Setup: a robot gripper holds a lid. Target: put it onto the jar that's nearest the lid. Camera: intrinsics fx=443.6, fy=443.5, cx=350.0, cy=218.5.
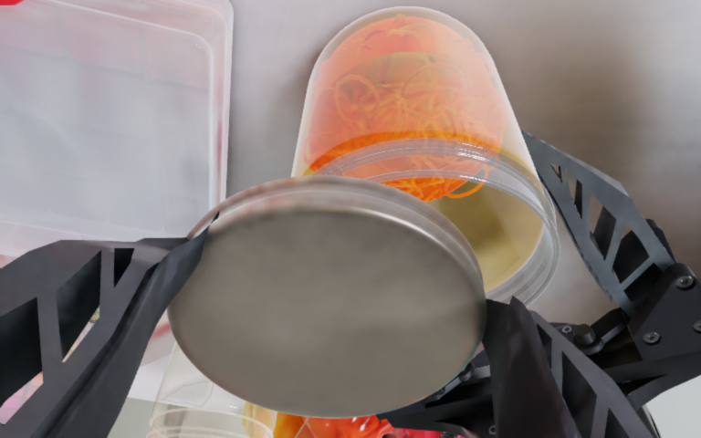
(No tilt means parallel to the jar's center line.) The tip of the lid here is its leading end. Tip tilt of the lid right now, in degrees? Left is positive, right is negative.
+2°
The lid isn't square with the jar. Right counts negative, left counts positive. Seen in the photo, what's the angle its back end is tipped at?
-2°
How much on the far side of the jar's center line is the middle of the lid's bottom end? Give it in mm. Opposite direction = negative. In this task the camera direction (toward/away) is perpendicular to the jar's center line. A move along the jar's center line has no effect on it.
-3.0
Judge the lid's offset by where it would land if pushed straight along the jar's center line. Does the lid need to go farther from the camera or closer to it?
Farther from the camera, by 3.0 mm.
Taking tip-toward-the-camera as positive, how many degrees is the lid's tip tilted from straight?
-11 degrees
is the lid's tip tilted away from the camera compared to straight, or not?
yes
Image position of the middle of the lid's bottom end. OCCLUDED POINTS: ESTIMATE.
[328, 305]
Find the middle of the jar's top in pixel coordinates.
[415, 276]
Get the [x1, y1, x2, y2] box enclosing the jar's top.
[277, 172, 559, 343]
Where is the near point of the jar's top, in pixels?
[427, 171]
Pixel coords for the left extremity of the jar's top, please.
[279, 276]
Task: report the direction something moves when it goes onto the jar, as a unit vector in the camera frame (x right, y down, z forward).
[0.03, -0.72, 0.69]
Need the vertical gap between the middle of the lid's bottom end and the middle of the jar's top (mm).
12.0 mm
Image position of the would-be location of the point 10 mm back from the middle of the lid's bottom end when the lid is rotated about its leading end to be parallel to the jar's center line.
[326, 338]
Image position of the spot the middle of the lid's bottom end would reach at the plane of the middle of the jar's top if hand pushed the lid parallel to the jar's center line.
[331, 270]
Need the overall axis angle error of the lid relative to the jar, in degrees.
11°
